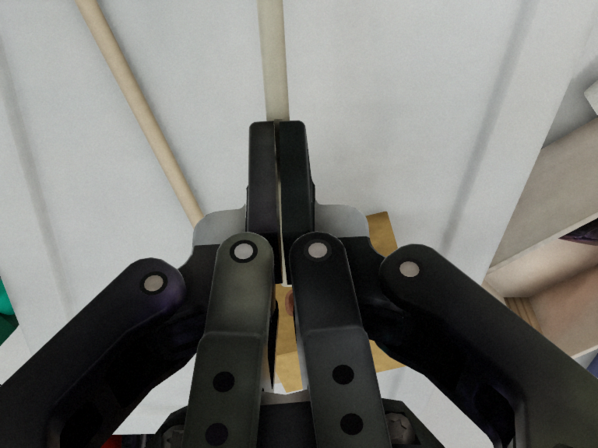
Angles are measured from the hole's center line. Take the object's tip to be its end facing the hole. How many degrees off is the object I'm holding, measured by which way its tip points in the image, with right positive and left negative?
-11°

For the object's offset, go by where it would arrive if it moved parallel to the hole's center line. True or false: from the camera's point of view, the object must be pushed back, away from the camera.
True

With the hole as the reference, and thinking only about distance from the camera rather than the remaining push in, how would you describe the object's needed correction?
Further from the camera

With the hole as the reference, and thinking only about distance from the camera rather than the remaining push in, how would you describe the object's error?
Closer to the camera than the target
